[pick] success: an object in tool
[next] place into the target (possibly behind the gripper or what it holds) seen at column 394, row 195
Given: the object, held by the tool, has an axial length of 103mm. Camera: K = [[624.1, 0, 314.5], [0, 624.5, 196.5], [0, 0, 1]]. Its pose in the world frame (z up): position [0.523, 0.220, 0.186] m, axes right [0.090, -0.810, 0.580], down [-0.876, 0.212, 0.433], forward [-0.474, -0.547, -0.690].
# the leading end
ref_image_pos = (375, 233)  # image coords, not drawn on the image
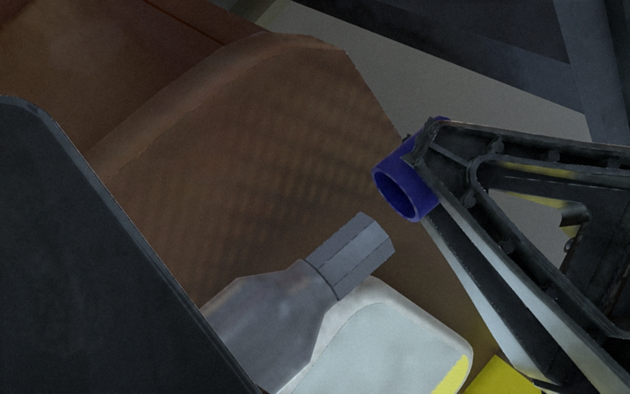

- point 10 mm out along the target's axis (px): (365, 219)
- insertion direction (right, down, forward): [0.76, -0.61, 0.20]
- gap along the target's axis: 11.2 mm
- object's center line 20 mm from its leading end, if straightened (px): (313, 285)
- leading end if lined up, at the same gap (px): (361, 222)
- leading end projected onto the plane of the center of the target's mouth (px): (408, 205)
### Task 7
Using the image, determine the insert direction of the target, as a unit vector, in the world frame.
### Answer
[0.51, -0.86, 0.04]
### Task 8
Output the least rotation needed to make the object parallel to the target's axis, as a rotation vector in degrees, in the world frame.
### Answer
[-3, -2, 3]
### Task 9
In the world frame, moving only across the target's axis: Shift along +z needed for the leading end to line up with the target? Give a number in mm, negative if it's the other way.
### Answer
-5.4
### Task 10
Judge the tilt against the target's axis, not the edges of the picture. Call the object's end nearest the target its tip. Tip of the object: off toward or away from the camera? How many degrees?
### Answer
Away, 4°
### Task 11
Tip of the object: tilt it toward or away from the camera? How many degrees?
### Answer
Toward, 4°
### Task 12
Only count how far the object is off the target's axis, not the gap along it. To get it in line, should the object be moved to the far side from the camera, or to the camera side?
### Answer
To the far side from the camera, 3.3 mm.
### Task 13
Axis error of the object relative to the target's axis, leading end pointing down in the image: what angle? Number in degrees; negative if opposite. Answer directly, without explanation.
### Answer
-1
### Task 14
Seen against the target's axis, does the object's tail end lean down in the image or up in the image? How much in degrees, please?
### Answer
1 degree down
